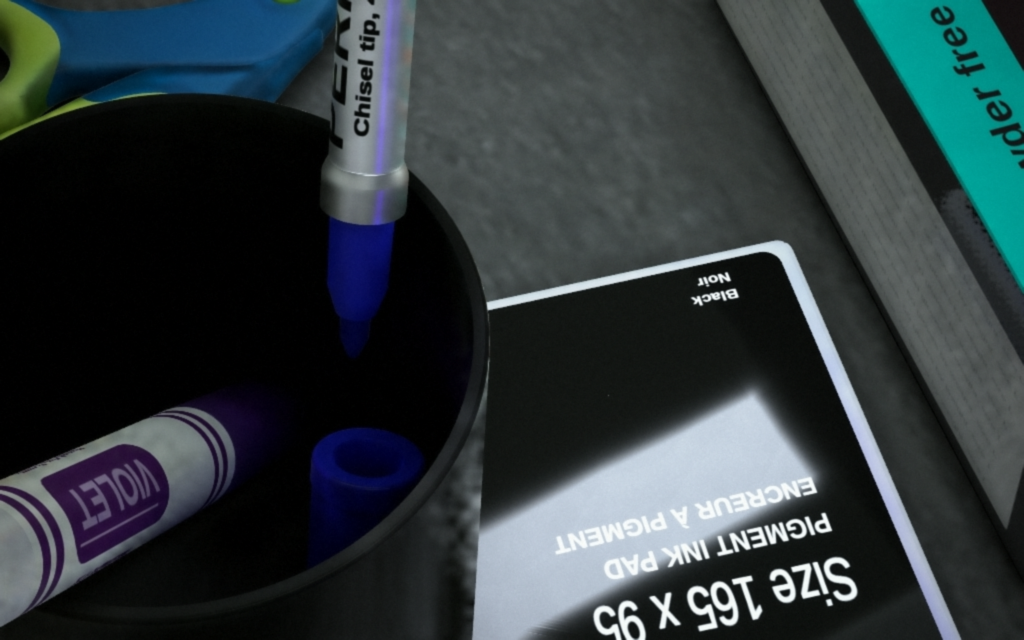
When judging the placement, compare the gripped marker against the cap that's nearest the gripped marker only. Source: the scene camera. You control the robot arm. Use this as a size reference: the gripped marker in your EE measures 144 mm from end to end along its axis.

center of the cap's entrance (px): (368, 457)
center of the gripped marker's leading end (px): (352, 355)
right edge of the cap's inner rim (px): (402, 460)
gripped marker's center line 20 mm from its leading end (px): (361, 225)
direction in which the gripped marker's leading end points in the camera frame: [-0.09, 0.87, 0.48]
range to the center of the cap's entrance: 32.4 cm
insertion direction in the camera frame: [-0.10, 0.87, 0.49]
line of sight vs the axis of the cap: 57°
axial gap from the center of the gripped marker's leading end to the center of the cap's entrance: 15.7 mm
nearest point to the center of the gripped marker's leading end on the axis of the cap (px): (377, 361)
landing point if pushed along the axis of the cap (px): (344, 451)
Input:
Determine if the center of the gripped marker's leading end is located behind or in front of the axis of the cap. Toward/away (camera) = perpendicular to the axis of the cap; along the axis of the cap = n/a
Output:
behind
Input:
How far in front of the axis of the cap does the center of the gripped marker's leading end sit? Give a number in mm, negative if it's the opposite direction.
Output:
-1.0
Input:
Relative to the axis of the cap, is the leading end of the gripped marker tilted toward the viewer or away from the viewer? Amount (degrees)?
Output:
1° toward
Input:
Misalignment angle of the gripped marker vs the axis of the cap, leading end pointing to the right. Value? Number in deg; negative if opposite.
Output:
1
